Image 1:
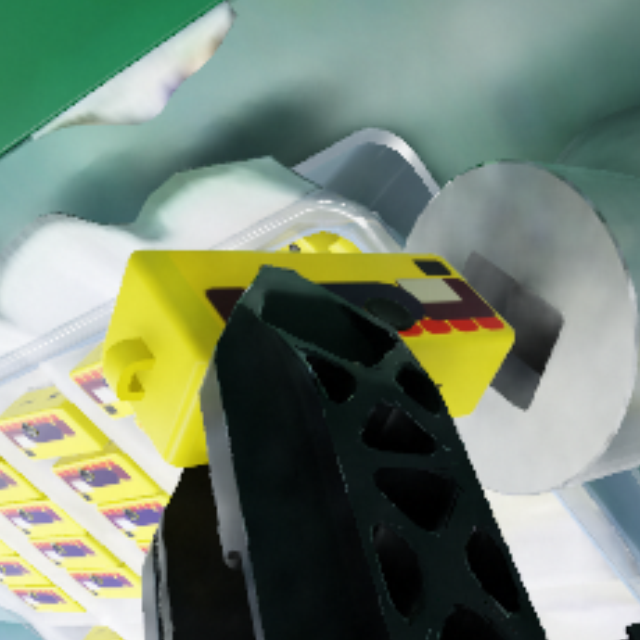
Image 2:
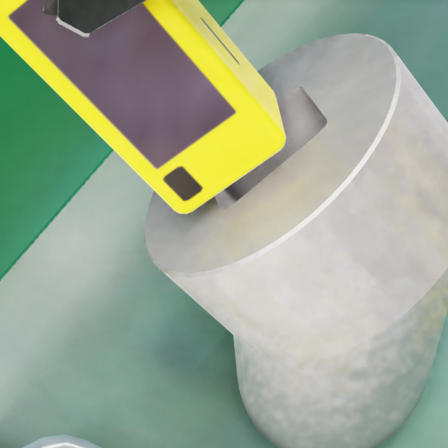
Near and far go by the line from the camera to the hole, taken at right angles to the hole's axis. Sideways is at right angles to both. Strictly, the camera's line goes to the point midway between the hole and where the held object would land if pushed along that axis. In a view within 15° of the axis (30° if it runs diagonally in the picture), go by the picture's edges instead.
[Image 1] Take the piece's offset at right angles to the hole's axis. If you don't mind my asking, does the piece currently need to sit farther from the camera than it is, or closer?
closer
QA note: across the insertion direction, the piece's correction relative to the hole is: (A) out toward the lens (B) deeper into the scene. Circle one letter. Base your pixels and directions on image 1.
A
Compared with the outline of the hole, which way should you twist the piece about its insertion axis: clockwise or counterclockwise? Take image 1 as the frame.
Twist it counterclockwise.
